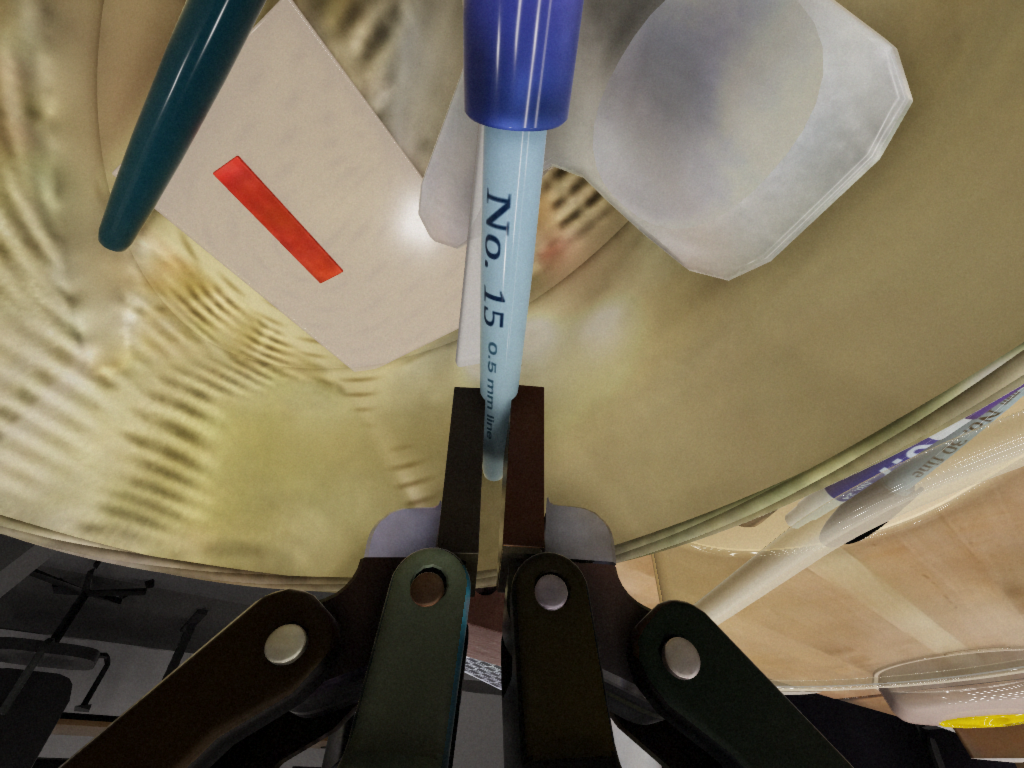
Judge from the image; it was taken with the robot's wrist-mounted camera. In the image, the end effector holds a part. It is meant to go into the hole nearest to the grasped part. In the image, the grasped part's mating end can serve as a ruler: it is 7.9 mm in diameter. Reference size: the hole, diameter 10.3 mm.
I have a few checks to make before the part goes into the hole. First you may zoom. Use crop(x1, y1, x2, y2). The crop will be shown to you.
crop(330, 350, 650, 670)
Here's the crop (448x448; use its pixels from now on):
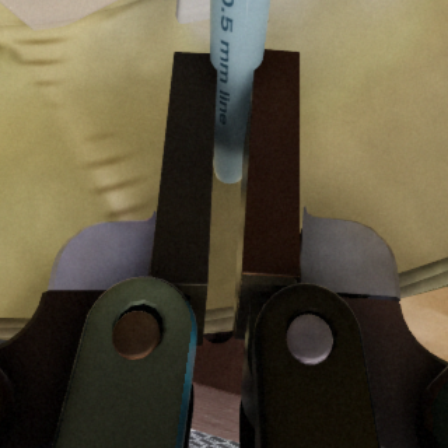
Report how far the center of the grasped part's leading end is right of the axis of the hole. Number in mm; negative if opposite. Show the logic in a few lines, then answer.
Leading end at (229, 173), hole at (217, 323)
Gap along the axis ≈ 73.5 mm
Pushed straight in, it lands at (216, 314)
Its miss has a component of 2.1 px left
Scale that way ≈ 3.63 px/mm
Offset = 2.1 / 3.63 = 0.6 mm
So: -0.6
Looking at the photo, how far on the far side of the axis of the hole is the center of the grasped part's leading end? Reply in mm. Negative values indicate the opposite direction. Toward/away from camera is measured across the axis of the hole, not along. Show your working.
Leading end at (229, 173), hole at (217, 323)
Gap along the axis ≈ 73.5 mm
Pushed straight in, it lands at (216, 314)
Its miss has a component of 8.8 px away from the camera
Scale that way ≈ 3.74 px/mm
Offset = 8.8 / 3.74 = 2.4 mm
So: 2.4
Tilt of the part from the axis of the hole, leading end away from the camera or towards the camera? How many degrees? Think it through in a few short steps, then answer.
Leading end at (229, 173)
30 mm back along its center line: (236, 65)
If it were straight, that would be at (238, 70)
The difference has a component of 5.0 px away from the camera
At about 4.84 px/mm, that's 5.0 / 4.84 = 1.0 mm
Its rear end leans asin(1.0 / 30) = 2° that way, so its leading end points towards the camera
So: towards, 2°
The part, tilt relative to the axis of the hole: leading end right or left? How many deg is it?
right, 1°
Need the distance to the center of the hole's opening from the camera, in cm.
18.7 cm
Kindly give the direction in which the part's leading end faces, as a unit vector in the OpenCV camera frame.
[-0.07, 0.70, 0.71]
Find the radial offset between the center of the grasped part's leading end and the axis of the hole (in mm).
2.4 mm
